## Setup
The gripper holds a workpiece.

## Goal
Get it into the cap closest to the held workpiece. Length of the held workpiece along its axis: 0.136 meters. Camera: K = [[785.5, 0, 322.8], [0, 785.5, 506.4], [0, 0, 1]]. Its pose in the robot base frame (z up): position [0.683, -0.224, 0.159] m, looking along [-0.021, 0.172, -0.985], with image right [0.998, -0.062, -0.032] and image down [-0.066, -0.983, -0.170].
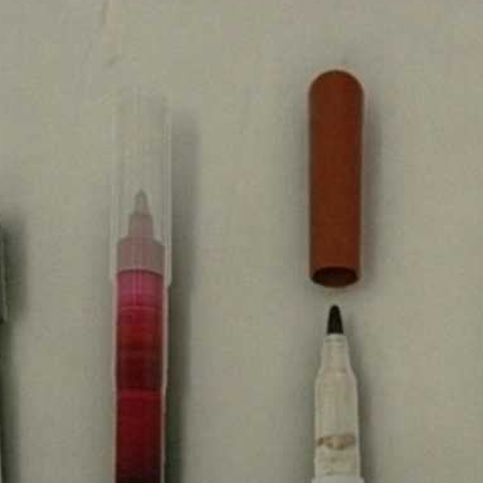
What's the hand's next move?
Swing the workpiece's rear end 3° farther from the camera, pivoting on its leading end. Then push it straight in.
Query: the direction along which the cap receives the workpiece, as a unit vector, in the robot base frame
[0.07, 1.00, 0.03]
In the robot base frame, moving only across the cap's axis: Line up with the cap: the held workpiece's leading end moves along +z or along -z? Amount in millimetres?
+z, 0.5 mm
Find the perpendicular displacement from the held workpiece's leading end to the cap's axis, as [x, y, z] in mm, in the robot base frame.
[0.1, 0.0, 0.5]
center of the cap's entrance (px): (335, 277)
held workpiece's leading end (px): (334, 305)
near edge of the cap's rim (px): (335, 267)
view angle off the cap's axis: 66°
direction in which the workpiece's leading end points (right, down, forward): [-0.01, -0.98, 0.19]
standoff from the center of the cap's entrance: 5.7 mm
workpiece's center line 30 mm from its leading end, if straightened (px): (333, 449)
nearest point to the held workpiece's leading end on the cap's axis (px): (335, 304)
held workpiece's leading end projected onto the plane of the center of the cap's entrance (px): (334, 278)
